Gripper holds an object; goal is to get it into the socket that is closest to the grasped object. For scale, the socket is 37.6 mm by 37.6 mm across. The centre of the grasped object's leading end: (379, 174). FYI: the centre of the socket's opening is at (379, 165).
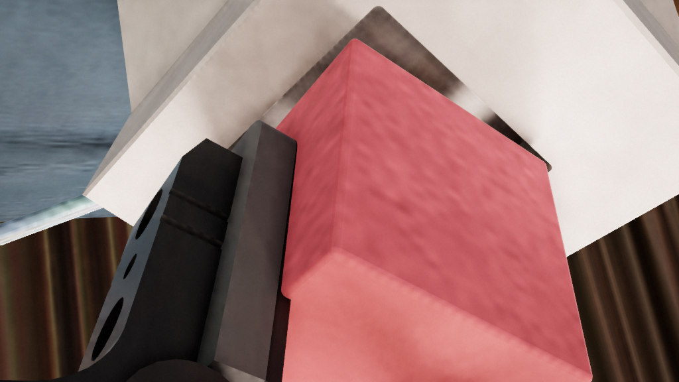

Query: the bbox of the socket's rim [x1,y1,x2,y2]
[213, 3, 554, 281]

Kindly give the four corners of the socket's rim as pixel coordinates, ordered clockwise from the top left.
(213, 162), (378, 3), (554, 168), (380, 281)

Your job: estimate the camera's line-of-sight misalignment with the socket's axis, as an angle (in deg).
38

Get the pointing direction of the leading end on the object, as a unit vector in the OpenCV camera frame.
[0.07, -0.71, 0.70]

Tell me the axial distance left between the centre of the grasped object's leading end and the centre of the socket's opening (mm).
2.7

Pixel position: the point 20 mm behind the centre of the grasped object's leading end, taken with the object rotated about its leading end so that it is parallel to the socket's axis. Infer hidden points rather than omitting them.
(372, 270)

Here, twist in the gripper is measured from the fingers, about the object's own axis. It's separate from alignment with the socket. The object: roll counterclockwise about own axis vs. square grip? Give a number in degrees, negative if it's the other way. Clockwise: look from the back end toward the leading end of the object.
0

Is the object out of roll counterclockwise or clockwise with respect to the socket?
Counterclockwise

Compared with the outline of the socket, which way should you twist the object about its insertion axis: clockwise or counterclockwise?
Twist it clockwise.

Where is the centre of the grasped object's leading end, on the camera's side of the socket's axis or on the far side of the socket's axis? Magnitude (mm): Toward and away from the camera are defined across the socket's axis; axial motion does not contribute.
0.3 mm to the camera's side

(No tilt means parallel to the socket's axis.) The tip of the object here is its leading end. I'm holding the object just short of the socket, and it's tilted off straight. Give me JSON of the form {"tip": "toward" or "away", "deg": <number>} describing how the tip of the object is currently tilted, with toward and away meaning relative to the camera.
{"tip": "toward", "deg": 6}
